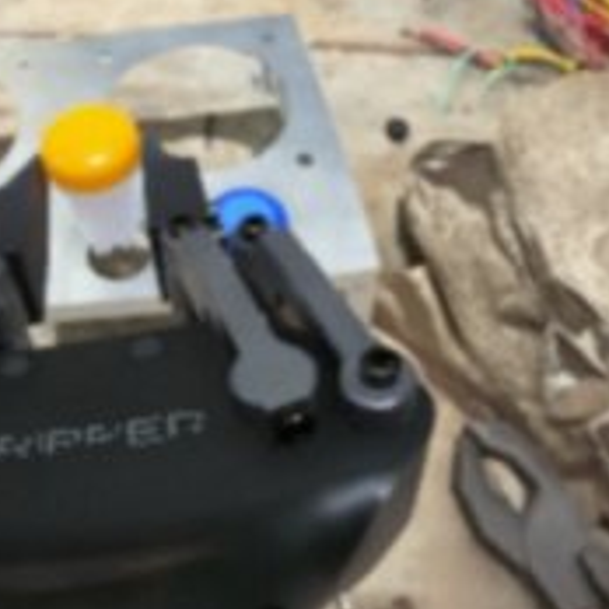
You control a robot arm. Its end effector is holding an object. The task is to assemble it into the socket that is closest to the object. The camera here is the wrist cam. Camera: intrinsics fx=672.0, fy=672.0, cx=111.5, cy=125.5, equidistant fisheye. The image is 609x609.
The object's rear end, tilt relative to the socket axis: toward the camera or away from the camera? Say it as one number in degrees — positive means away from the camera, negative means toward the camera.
0
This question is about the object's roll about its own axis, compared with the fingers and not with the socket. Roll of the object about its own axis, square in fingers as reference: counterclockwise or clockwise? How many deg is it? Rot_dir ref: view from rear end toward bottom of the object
counterclockwise, 8 deg
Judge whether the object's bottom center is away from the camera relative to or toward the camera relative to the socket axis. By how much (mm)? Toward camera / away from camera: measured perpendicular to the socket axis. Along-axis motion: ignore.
away, 3 mm
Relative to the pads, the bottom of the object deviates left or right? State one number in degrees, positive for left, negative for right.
0
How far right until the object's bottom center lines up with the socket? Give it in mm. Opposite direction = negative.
1
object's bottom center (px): (114,239)
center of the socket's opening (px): (119,252)
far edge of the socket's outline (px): (113,226)
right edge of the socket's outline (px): (152,245)
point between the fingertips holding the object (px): (91,146)
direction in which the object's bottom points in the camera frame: [0.15, 0.70, 0.70]
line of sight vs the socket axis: 35 deg
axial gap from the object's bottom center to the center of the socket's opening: 3 mm
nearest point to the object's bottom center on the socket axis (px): (118,247)
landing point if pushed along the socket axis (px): (115,244)
